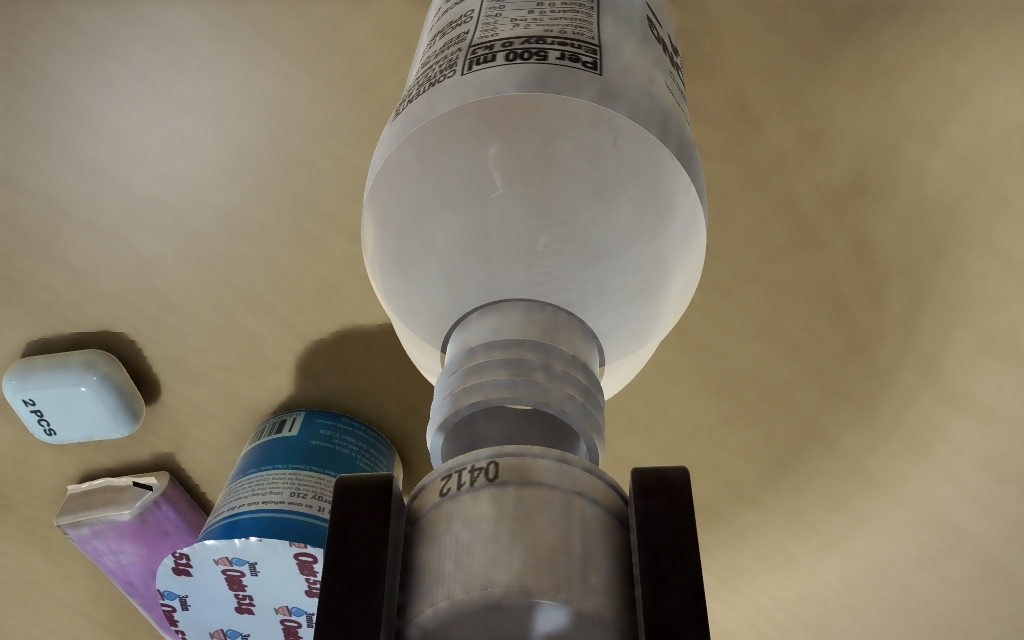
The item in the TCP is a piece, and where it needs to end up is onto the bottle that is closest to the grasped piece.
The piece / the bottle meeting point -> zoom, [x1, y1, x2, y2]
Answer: [280, 200, 720, 640]
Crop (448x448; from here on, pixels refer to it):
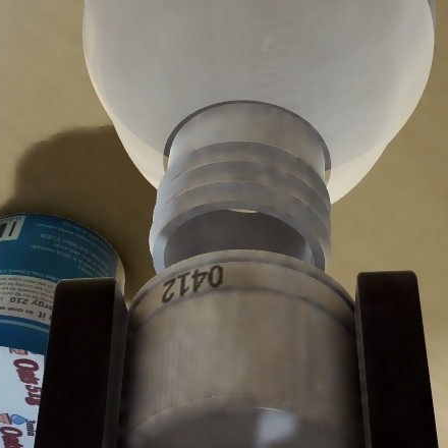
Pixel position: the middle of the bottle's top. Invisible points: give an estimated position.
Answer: (238, 263)
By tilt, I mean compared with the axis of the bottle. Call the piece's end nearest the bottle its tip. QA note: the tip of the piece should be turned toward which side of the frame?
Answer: Right
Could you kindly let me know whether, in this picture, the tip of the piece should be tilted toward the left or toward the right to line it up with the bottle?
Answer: The tip should be tilted toward the right.
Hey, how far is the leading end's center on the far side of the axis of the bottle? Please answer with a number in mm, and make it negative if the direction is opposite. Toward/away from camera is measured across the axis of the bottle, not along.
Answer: 0.0
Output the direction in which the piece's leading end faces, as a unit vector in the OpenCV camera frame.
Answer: [0.02, -0.57, 0.82]
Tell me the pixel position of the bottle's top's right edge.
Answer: (326, 270)
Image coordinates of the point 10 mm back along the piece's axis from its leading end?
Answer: (242, 397)
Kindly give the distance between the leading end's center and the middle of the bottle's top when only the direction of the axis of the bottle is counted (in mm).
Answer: 13.3
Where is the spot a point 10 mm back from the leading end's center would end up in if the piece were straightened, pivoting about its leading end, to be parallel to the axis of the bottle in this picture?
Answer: (238, 401)
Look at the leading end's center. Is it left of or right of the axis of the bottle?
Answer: right
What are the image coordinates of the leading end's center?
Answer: (243, 337)
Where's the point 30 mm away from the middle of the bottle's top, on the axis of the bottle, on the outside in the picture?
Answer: (222, 446)
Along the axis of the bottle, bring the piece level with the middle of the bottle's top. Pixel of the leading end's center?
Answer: (248, 264)
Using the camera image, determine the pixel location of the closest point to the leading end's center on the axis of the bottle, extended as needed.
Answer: (232, 336)
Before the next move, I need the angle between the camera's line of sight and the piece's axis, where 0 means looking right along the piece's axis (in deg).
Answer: 47
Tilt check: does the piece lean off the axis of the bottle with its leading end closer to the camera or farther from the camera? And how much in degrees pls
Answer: 5 deg farther
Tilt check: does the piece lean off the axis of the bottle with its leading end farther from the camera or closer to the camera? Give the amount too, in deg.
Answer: 5 deg farther
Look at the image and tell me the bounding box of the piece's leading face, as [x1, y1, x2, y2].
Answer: [122, 247, 364, 416]
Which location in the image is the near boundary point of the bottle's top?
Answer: (243, 200)
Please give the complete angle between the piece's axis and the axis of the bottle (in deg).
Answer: 5
